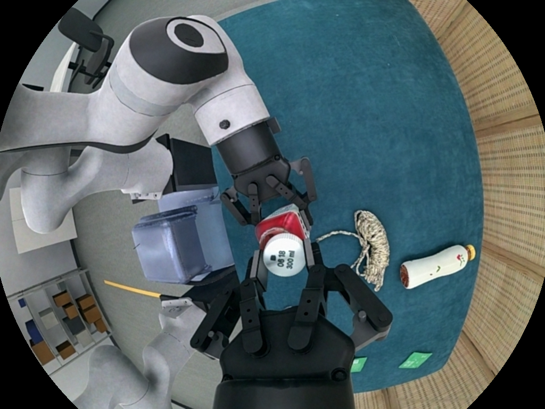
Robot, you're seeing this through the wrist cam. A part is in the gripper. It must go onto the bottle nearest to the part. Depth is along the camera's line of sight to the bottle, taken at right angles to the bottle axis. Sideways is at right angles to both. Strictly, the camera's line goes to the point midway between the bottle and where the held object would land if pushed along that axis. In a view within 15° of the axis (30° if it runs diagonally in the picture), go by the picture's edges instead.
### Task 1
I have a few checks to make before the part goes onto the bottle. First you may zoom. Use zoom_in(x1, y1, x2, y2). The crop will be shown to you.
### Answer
zoom_in(240, 190, 340, 290)
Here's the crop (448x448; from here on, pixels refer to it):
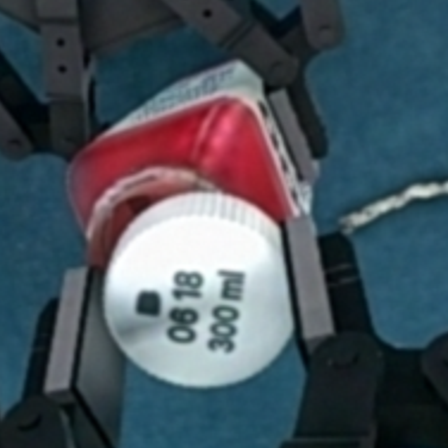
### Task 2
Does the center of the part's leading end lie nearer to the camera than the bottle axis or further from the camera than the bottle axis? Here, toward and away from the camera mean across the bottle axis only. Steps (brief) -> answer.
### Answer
Leading end at [205, 272], bottle at [166, 245]
Gap along the axis ≈ 29.2 mm
Pushed straight on, it lands at [223, 233]
Its miss has a component of 38.5 px nearer to the camera
Scale that way ≈ 3.63 px/mm
Offset = 38.5 / 3.63 = 10.6 mm
So: Nearer
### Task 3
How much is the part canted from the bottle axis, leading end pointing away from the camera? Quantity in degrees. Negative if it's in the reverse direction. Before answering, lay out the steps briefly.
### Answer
Leading end at [205, 272]
10 mm back along its center line: [201, 292]
If it were straight, that would be at [197, 288]
The difference has a component of 1.7 px further from the camera
At about 4.3 px/mm, that's 1.7 / 4.3 = 0.4 mm
Its rear end leans asin(0.4 / 10) = 2° that way, so its leading end points nearer to the camera
So: -2
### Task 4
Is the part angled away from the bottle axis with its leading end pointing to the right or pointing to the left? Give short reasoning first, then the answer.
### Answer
Leading end at [205, 272]
10 mm back along its center line: [201, 292]
If it were straight, that would be at [197, 288]
The difference has a component of 5.7 px to the right
At about 4.69 px/mm, that's 5.7 / 4.69 = 1.2 mm
Its rear end leans asin(1.2 / 10) = 7° that way, so its leading end points to the left
So: Left
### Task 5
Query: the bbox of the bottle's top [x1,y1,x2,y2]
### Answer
[86, 165, 248, 320]
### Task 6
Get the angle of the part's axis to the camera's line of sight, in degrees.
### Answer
26 degrees
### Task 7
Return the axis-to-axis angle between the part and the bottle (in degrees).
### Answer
7 degrees
